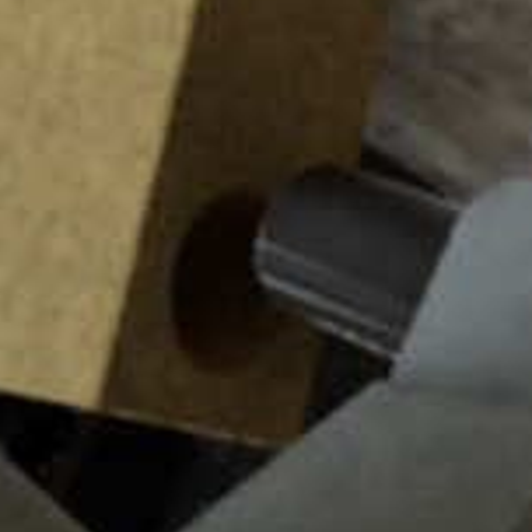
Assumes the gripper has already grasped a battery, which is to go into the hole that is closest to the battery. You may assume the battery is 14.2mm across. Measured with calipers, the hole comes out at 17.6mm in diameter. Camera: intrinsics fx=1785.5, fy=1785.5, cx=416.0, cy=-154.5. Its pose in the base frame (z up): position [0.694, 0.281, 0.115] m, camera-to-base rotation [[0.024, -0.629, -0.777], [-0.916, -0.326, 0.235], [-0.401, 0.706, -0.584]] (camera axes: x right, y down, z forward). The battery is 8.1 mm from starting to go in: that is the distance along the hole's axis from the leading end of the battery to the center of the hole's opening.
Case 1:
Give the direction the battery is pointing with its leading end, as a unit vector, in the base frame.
[-0.51, 0.83, -0.21]
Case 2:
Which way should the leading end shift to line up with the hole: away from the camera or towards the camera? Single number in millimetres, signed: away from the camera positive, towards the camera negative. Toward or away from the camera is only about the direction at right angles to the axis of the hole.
-0.5
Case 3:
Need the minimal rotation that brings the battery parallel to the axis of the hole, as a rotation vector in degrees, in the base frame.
[11, 6, -1]
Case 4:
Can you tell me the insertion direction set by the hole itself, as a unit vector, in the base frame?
[-0.51, 0.86, 0.00]
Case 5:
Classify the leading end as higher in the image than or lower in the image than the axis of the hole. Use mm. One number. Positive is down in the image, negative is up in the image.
-5.2
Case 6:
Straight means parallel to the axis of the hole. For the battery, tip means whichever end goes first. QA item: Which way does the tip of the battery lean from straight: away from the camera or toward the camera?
The tip leans 6.8° away from the camera.
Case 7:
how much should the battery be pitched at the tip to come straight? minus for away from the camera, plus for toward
+6.8°
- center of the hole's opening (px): (235, 282)
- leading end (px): (311, 234)
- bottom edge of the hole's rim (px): (221, 377)
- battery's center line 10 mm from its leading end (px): (383, 263)
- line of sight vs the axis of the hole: 48.2°
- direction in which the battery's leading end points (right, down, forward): [-0.69, -0.10, 0.72]
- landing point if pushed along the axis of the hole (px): (246, 227)
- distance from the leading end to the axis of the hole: 5.2 mm
